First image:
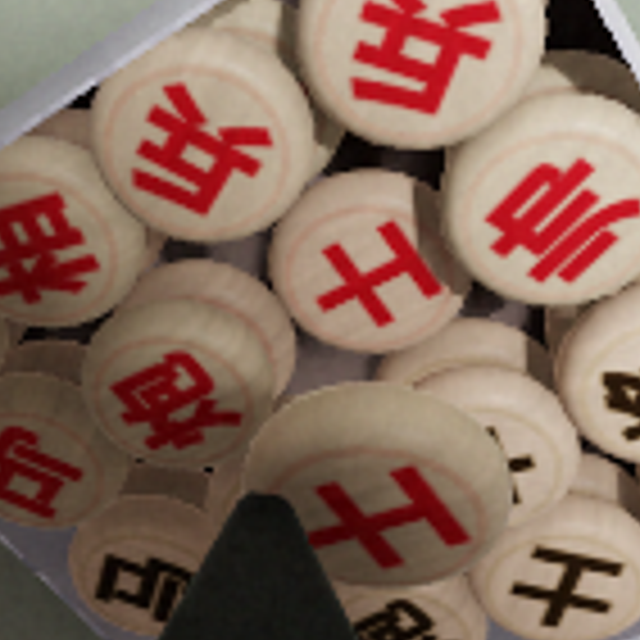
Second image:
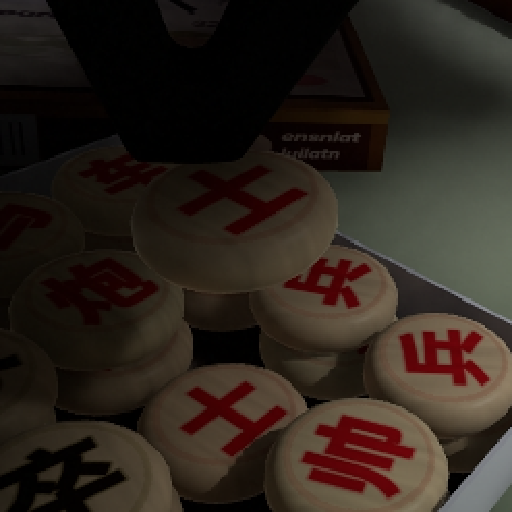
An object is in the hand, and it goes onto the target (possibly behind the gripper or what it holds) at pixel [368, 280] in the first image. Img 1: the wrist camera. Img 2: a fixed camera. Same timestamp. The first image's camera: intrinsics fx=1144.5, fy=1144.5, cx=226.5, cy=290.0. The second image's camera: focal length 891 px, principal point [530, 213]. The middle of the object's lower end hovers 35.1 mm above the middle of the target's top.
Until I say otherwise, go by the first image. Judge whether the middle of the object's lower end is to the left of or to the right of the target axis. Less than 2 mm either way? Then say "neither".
Right
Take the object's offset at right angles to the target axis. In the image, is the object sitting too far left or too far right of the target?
Right
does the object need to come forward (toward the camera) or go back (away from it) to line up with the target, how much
back, 1 mm
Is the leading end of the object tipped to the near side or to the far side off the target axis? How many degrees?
Near side, 8 degrees
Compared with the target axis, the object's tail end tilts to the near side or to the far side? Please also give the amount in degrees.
Far side, 8 degrees
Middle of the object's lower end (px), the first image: [376, 459]
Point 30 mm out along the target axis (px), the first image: [355, 431]
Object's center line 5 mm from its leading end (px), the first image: [374, 497]
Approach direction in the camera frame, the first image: [0.15, -0.55, 0.82]
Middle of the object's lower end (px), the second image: [240, 241]
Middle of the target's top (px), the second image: [226, 411]
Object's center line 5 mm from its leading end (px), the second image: [236, 211]
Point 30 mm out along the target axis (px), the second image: [230, 261]
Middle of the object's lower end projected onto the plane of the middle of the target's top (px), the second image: [234, 421]
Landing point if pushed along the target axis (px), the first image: [387, 276]
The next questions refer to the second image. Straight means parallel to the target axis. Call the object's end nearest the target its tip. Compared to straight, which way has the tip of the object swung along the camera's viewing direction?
Away from the camera
